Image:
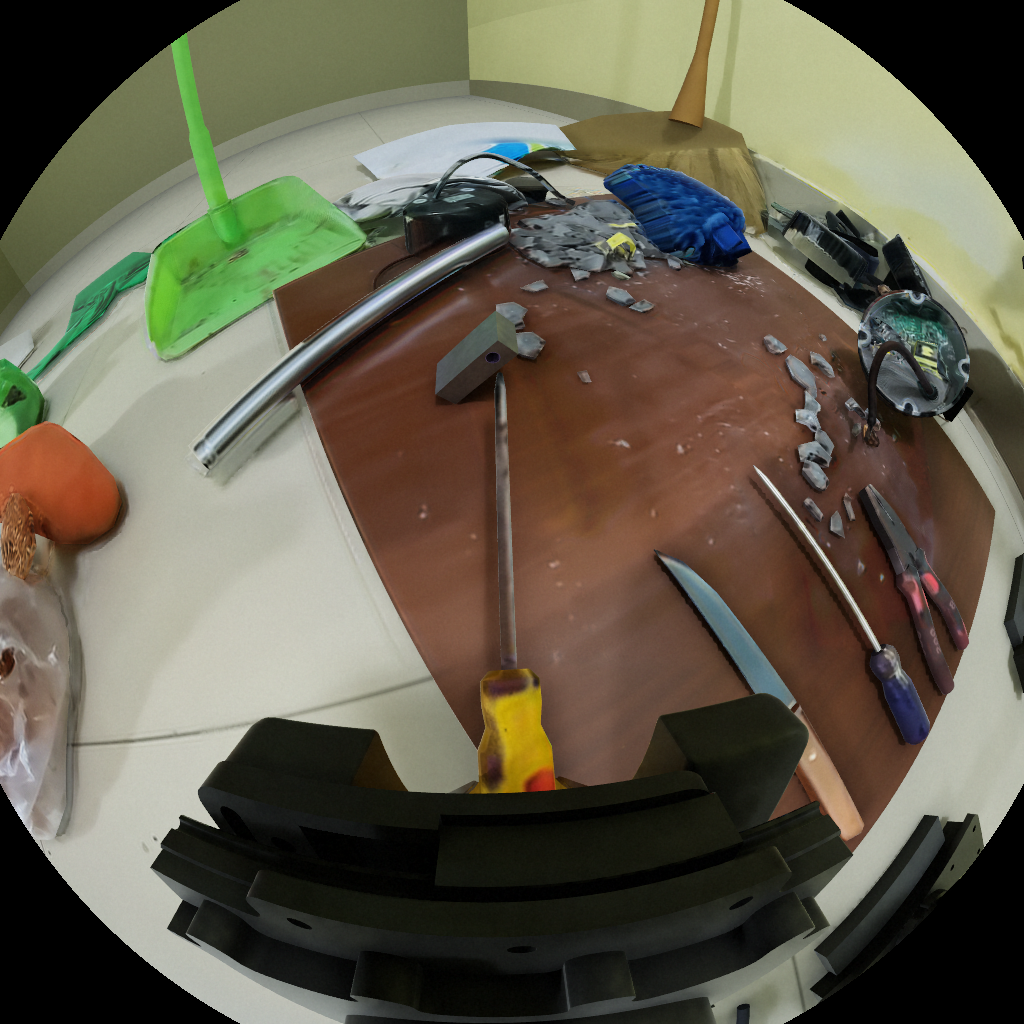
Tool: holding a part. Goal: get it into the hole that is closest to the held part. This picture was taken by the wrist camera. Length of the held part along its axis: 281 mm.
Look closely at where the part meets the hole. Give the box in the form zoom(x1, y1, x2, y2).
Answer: zoom(450, 330, 550, 430)
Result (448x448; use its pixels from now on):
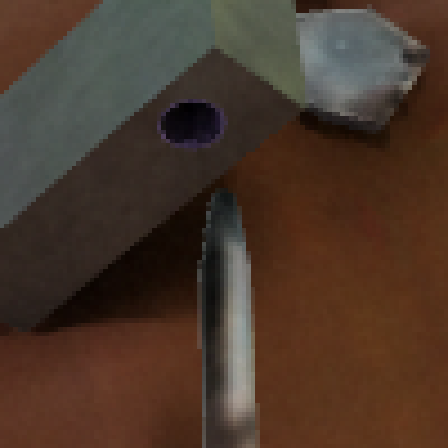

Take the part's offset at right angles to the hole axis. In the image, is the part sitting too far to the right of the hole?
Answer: Yes

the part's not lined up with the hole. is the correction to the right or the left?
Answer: to the left

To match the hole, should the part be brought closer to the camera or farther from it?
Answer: Farther

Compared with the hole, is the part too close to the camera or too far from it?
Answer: Too close
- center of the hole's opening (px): (192, 124)
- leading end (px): (223, 198)
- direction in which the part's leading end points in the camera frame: [-0.06, -0.91, 0.41]
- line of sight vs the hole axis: 41.8 degrees
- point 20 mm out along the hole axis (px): (199, 231)
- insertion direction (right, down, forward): [-0.07, -0.90, 0.44]
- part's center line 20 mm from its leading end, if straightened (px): (232, 317)
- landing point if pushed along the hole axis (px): (215, 105)
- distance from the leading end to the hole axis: 4.3 mm
